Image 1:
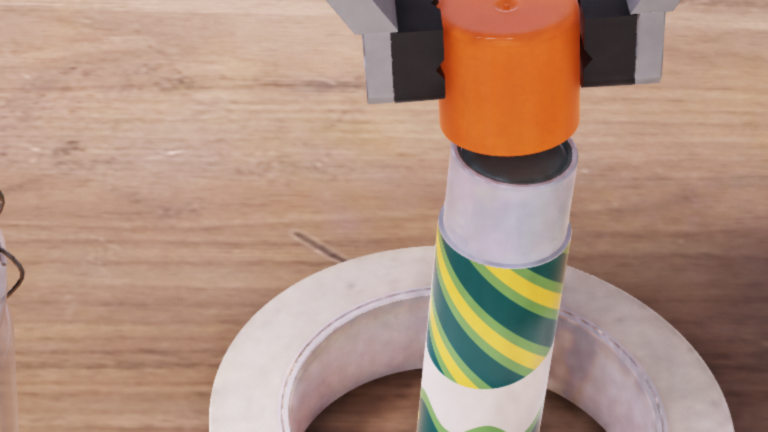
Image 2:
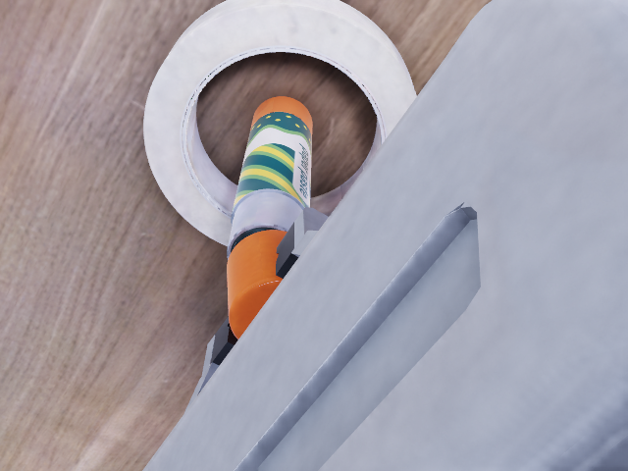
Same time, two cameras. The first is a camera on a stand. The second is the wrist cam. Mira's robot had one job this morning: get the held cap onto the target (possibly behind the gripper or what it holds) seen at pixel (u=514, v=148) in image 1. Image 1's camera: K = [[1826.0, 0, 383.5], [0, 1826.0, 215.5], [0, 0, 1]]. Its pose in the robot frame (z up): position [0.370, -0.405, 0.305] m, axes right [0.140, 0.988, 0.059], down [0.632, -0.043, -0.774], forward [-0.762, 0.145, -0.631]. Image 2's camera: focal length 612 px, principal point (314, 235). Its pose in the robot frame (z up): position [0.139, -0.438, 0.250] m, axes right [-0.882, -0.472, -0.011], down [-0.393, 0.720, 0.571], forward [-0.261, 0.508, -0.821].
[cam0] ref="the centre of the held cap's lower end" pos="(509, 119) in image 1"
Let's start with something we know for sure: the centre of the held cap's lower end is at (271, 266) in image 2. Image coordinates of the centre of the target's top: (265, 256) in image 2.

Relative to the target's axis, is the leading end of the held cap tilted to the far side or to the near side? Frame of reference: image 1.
near side

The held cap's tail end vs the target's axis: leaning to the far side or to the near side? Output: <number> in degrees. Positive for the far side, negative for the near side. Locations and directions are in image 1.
4.5

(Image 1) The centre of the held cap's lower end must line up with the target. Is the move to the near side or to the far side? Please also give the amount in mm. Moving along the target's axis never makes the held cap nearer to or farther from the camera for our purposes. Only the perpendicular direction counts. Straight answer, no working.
near side, 1.2 mm

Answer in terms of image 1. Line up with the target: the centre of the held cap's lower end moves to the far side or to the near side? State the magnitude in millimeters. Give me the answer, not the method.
near side, 1.2 mm

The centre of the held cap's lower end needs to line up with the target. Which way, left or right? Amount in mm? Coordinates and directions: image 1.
right, 1.7 mm

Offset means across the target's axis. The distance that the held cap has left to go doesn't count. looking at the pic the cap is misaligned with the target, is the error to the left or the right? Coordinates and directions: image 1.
to the left
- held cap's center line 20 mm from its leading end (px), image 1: (507, 25)
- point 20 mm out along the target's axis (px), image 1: (526, 61)
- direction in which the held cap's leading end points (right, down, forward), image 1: [0.06, 0.83, 0.56]
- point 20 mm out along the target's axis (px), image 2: (260, 298)
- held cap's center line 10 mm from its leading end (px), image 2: (273, 286)
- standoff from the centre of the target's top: 5.8 mm
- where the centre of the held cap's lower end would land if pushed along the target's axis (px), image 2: (272, 255)
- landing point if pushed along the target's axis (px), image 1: (506, 143)

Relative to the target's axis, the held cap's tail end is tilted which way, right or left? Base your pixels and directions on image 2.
right

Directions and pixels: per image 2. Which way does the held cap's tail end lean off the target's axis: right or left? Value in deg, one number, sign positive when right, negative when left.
8.0
